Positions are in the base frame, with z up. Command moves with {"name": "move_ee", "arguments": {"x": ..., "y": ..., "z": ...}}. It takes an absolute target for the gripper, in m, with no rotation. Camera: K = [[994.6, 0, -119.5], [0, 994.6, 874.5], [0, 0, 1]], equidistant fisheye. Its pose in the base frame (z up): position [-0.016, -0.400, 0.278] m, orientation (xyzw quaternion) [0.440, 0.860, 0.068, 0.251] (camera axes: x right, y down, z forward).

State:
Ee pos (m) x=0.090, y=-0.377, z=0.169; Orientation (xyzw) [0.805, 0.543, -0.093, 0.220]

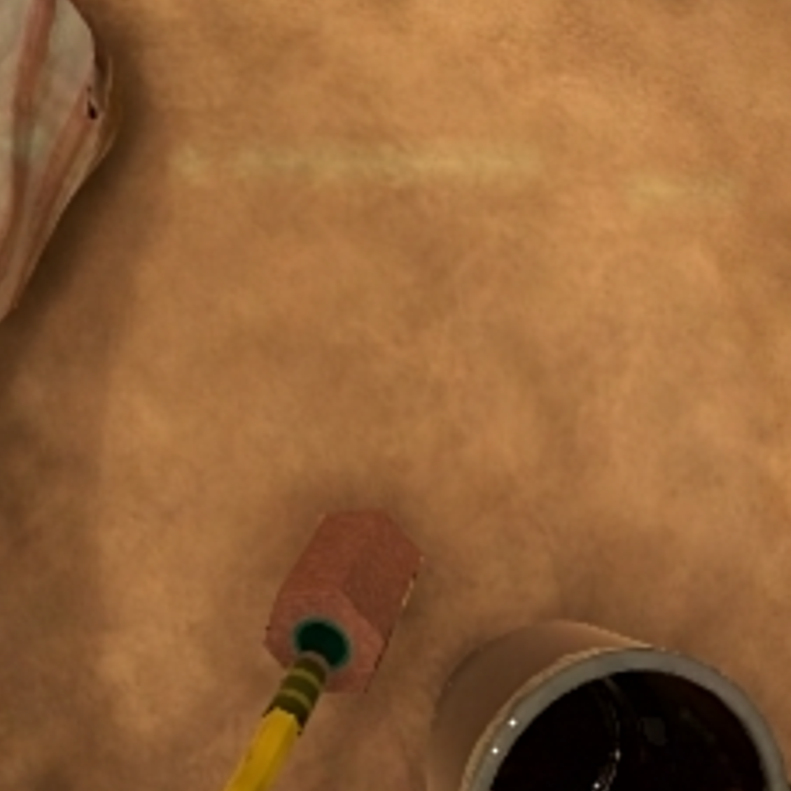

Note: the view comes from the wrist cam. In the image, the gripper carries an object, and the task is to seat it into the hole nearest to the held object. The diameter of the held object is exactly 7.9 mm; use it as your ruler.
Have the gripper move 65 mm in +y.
{"name": "move_ee", "arguments": {"x": 0.090, "y": -0.312, "z": 0.169}}
